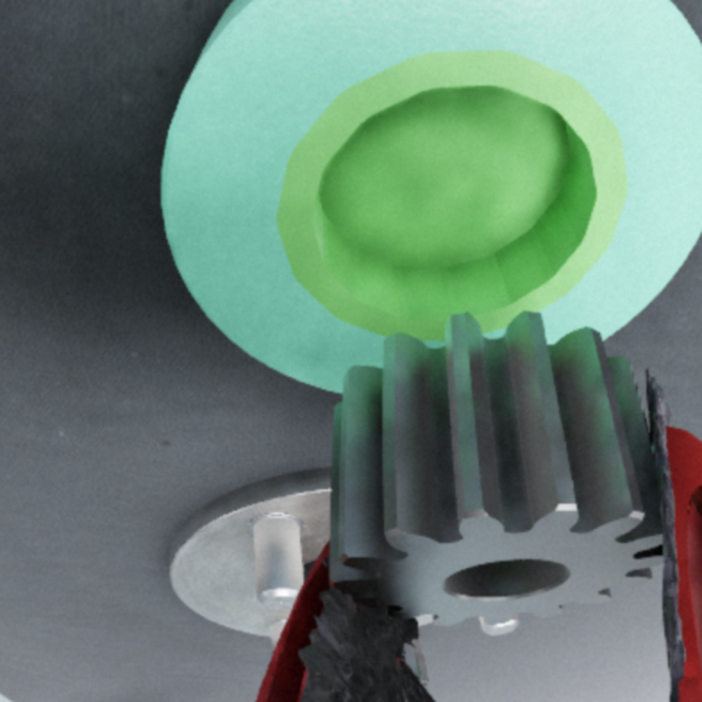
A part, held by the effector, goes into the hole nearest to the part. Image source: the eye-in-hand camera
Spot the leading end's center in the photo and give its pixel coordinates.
(486, 410)
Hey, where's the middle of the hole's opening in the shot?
(458, 217)
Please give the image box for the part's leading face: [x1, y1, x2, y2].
[336, 308, 633, 480]
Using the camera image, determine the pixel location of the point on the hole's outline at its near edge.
(427, 89)
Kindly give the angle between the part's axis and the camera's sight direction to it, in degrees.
57°
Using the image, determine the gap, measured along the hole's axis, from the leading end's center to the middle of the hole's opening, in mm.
30 mm
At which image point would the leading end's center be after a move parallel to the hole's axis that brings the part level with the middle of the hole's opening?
(451, 273)
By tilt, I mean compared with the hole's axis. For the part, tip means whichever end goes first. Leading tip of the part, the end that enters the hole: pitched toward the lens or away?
Toward the lens
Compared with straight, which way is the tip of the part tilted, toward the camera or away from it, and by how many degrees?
Toward the camera, 2°
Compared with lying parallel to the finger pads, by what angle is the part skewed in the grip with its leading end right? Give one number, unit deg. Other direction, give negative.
0
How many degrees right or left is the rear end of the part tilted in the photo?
8° left.
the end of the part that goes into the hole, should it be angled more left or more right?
left
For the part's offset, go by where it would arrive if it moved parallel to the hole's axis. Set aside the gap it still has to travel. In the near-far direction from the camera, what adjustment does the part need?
Move it nearer the camera.
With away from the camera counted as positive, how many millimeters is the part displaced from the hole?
11 mm
